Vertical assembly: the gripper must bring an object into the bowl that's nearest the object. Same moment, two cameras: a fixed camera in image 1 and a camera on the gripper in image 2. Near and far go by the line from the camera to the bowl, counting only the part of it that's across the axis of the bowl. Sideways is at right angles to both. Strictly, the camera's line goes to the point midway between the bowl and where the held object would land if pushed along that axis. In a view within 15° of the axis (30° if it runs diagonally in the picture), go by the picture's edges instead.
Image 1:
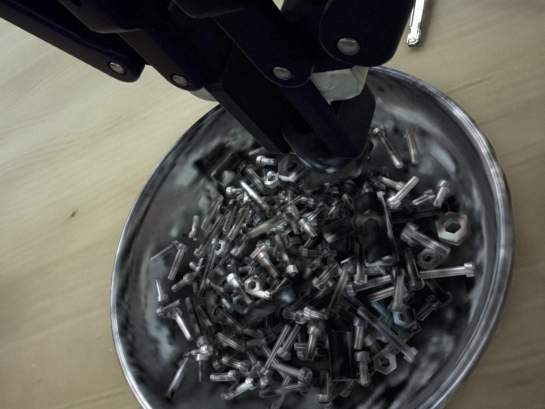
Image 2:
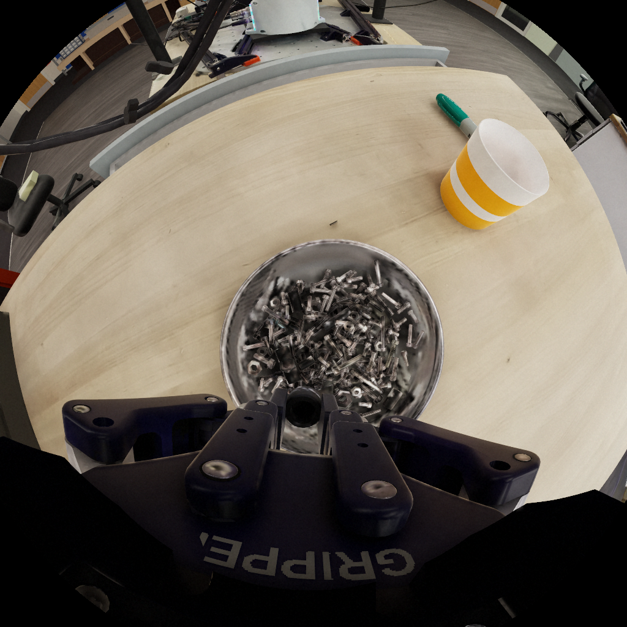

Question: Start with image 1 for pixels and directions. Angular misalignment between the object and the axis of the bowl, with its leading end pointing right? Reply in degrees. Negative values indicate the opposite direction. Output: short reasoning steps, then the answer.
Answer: Leading end at [329, 147]
10 mm back along its center line: [318, 129]
If it were straight, that would be at [318, 131]
The difference has a component of 1.7 px right
At about 3.23 px/mm, that's 1.7 / 3.23 = 0.5 mm
Its rear end leans asin(0.5 / 10) = 3° that way, so its leading end points left
Answer: -3

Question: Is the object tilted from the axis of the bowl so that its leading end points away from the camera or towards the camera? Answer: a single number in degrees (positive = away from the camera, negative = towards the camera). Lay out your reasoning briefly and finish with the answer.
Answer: If it were straight, the object would be seen about 39° from end-on
It's seen about 42° from end-on
Its rear end leans 42 - 39 = 3° away from the camera, so its leading end points towards the camera
Answer: -3

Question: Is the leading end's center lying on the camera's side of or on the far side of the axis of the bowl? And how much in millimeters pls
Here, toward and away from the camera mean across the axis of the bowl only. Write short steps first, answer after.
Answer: Leading end at [329, 147], bowl at [270, 233]
Gap along the axis ≈ 5.9 mm
Pushed straight in, it lands at [336, 156]
Its miss has a component of 10.4 px away from the camera
Scale that way ≈ 2.37 px/mm
Offset = 10.4 / 2.37 = 4.4 mm
Answer: Far side, 4.4 mm
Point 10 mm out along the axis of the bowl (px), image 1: [255, 221]
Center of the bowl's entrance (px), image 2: [335, 352]
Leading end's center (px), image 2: [304, 402]
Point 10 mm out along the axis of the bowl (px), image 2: [336, 353]
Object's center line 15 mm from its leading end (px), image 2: [303, 411]
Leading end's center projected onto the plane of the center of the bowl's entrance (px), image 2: [305, 399]

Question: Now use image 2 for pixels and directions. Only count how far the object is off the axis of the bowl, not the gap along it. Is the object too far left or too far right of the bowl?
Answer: left

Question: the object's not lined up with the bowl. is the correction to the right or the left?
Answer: to the right
